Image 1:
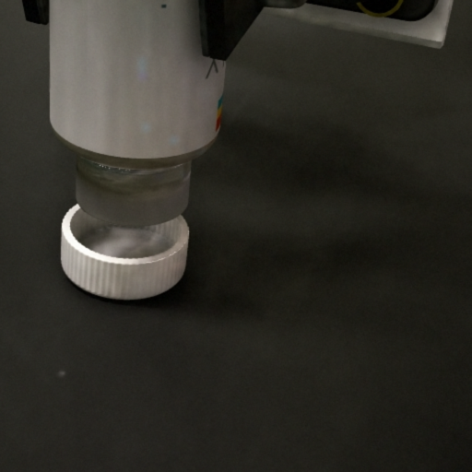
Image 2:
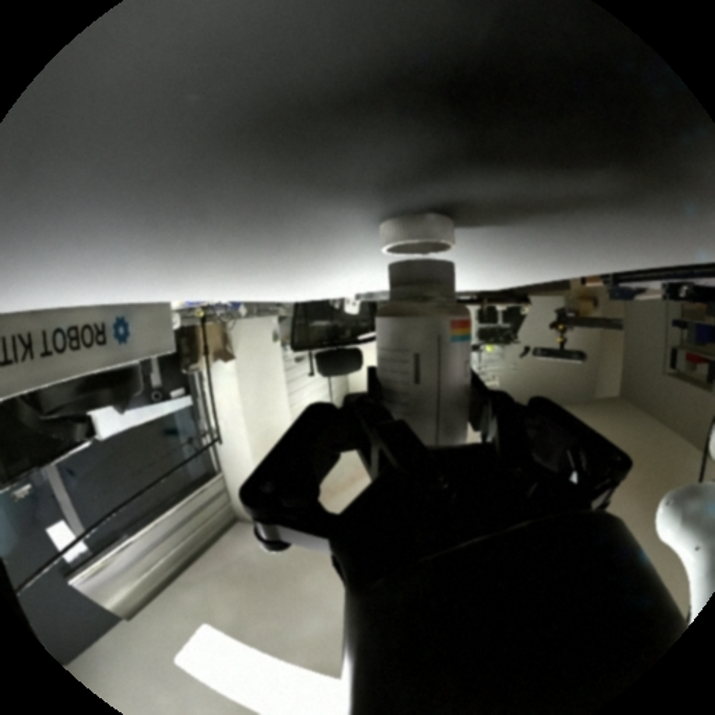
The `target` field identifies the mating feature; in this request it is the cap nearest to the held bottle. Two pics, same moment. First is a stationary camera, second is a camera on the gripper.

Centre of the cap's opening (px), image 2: [418, 248]
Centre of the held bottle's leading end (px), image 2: [421, 264]
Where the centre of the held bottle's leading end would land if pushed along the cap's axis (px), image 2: [419, 247]
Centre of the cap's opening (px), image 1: [125, 226]
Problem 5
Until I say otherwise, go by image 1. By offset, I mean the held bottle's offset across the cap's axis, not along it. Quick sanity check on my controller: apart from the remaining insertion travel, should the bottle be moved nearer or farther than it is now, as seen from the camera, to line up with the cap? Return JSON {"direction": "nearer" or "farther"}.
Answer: {"direction": "nearer"}
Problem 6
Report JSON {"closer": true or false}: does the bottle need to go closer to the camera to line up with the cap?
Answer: {"closer": true}
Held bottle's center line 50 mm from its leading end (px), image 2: [423, 360]
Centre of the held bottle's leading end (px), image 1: [132, 197]
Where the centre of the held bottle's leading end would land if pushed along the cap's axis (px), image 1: [130, 222]
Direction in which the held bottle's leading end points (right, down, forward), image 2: [-0.04, -0.99, -0.14]
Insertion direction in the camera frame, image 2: [-0.07, -0.98, -0.16]
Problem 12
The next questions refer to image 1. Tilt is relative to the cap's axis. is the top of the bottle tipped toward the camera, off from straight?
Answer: no
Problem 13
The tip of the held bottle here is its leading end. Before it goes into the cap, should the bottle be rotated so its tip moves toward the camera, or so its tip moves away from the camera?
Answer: It should be rotated so its tip moves away from the camera.
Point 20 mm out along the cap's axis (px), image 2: [421, 285]
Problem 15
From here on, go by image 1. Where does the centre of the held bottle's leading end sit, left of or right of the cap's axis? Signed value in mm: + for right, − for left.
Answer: 1.4
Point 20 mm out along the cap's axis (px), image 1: [129, 171]
